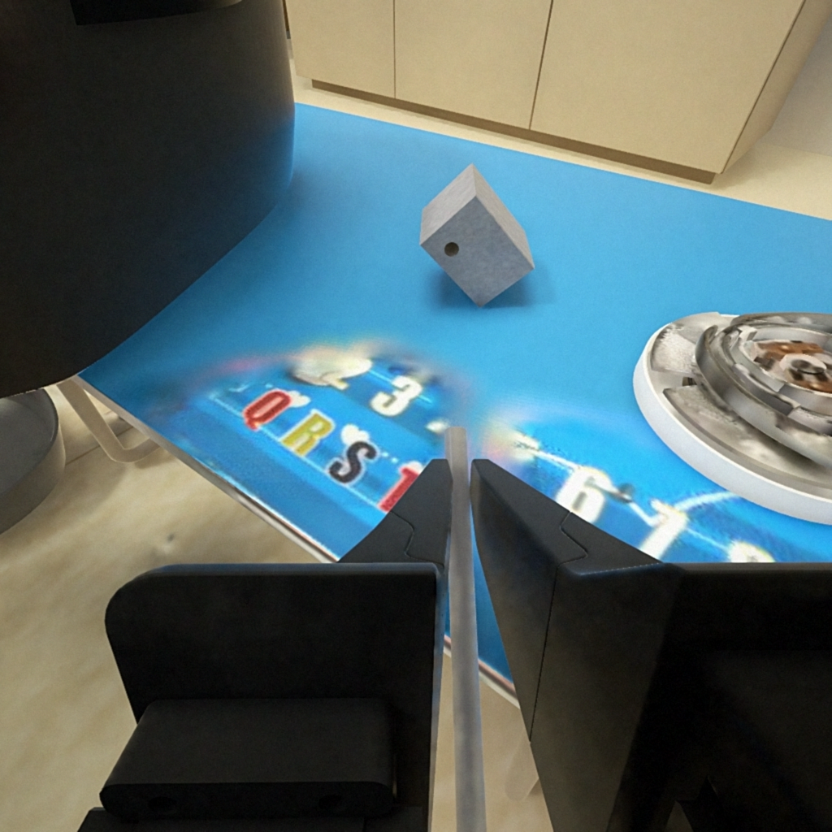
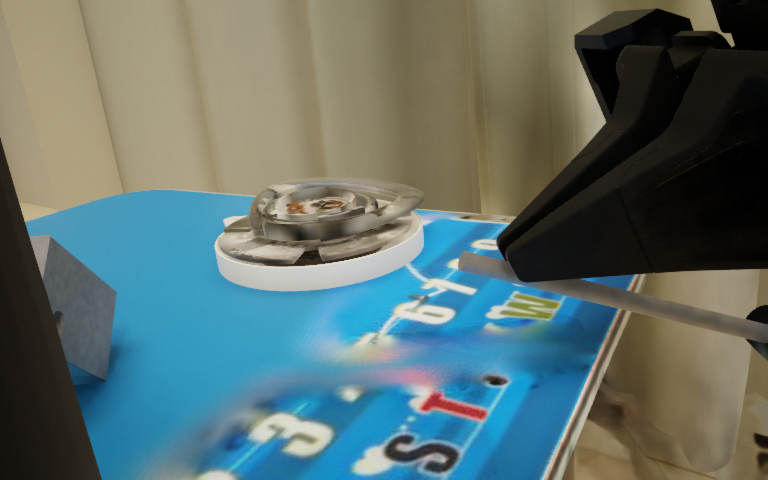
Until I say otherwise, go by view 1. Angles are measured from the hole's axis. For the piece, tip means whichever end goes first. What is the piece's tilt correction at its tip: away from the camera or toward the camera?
The tip needs 21° away from the camera.
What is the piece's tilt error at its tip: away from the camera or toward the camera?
The tip is off by 21° toward the camera.
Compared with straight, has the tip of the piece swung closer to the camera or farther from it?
closer
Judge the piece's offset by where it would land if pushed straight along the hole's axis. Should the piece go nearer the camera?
No
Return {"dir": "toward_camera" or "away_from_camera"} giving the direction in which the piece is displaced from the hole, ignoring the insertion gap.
{"dir": "toward_camera"}
